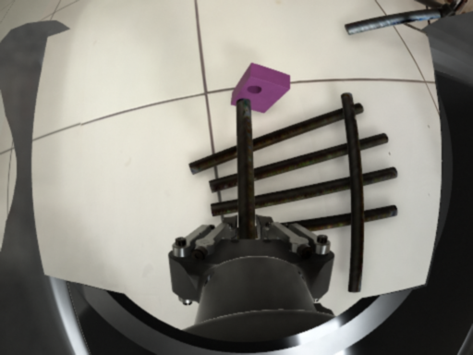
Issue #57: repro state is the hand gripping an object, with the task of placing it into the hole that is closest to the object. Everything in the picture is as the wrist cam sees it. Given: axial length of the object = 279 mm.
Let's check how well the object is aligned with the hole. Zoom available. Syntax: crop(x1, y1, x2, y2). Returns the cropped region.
crop(180, 40, 280, 140)
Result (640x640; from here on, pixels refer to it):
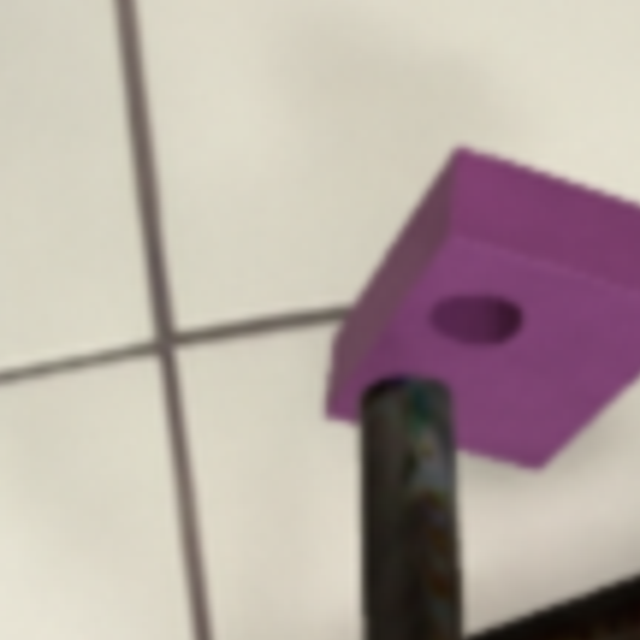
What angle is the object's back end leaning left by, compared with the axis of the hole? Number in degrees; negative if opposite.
-6.5
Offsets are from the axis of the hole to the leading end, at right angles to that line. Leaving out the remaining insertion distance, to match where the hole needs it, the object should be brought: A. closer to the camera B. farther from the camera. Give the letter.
B
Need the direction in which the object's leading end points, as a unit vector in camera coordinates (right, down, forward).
[-0.01, -0.96, 0.28]
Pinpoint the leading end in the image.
[407, 402]
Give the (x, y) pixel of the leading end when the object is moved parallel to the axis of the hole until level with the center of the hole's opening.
[417, 304]
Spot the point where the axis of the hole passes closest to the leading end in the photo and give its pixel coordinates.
[469, 417]
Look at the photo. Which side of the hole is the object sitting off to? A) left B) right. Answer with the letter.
A
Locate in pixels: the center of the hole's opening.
[477, 320]
